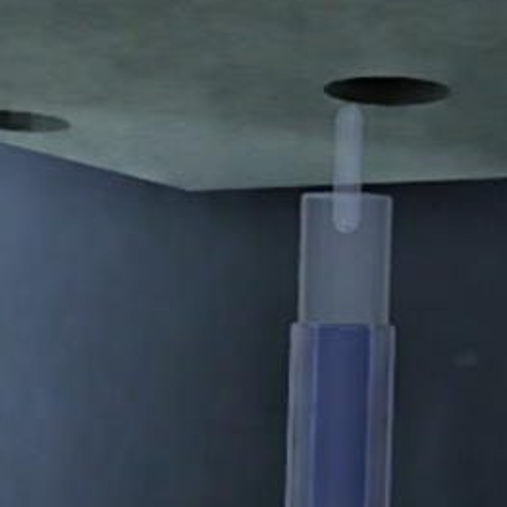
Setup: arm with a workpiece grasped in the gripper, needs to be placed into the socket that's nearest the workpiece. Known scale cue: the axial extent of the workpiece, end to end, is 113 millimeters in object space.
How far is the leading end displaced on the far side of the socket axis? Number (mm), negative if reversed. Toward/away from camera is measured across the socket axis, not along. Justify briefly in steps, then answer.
Leading end at [350, 104], socket at [387, 91]
Gap along the axis ≈ 0.2 mm
Pushed straight in, it lands at [350, 102]
Its miss has a component of 11.7 px away from the camera
Scale that way ≈ 2.68 px/mm
Offset = 11.7 / 2.68 = 4.4 mm
Answer: 4.4

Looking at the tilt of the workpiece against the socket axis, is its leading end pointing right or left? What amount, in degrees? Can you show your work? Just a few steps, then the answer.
Leading end at [350, 104]
30 mm back along its center line: [339, 461]
If it were straight, that would be at [336, 463]
The difference has a component of 2.3 px right
At about 12.0 px/mm, that's 2.3 / 12.0 = 0.2 mm
Its rear end leans asin(0.2 / 30) = 0° that way
Answer: 0°

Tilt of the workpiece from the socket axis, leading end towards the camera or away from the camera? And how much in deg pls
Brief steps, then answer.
Leading end at [350, 104]
30 mm back along its center line: [339, 461]
If it were straight, that would be at [336, 463]
The difference has a component of 1.5 px away from the camera
At about 0.9 px/mm, that's 1.5 / 0.9 = 1.7 mm
Its rear end leans asin(1.7 / 30) = 3° that way, so its leading end points towards the camera
Answer: Towards, 3°

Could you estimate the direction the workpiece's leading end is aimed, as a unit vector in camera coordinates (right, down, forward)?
[0.03, -1.00, -0.01]

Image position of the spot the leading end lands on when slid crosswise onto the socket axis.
[387, 93]

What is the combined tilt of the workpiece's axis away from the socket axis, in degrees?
3°
